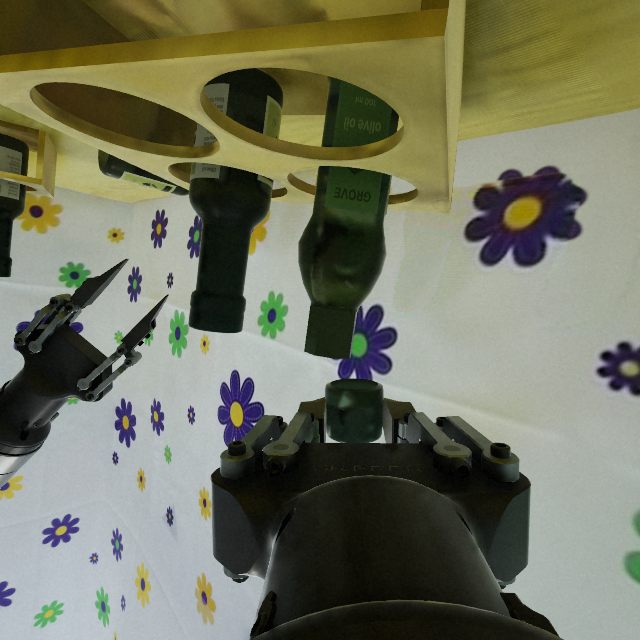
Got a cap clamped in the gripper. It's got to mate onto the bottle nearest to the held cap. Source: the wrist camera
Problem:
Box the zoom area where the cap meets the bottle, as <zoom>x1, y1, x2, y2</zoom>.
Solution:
<zoom>260, 280, 450, 470</zoom>
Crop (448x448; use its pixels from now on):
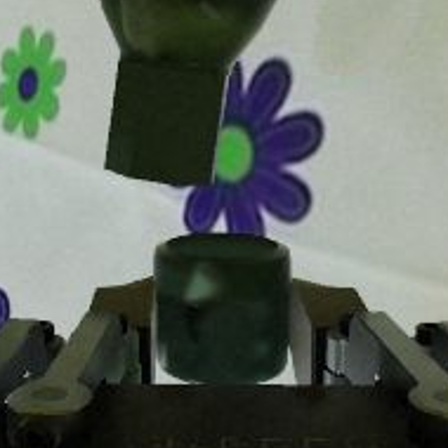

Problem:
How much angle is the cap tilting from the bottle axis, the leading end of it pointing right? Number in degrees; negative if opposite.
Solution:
-8

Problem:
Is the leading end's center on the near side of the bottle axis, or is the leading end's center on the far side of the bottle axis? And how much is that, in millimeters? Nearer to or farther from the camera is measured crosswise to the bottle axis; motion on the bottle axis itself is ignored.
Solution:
Can't tell exactly from this view: probably between 6.0 mm to the near side and 9.0 mm to the far side. A closer look or another angle would help.

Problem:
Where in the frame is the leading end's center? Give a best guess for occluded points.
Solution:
[221, 243]

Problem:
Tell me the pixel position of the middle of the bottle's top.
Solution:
[160, 174]

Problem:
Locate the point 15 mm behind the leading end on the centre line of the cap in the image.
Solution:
[221, 307]

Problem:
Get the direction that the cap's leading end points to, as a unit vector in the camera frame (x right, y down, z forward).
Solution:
[-0.01, -1.00, -0.07]

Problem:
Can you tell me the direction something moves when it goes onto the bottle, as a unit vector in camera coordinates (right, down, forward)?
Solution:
[0.13, -0.99, -0.08]

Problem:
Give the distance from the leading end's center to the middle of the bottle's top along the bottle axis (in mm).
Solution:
13.9 mm

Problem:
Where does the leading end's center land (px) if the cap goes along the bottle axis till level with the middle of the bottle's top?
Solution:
[230, 184]

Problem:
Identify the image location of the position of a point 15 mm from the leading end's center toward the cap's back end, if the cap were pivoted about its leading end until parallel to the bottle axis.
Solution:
[212, 306]
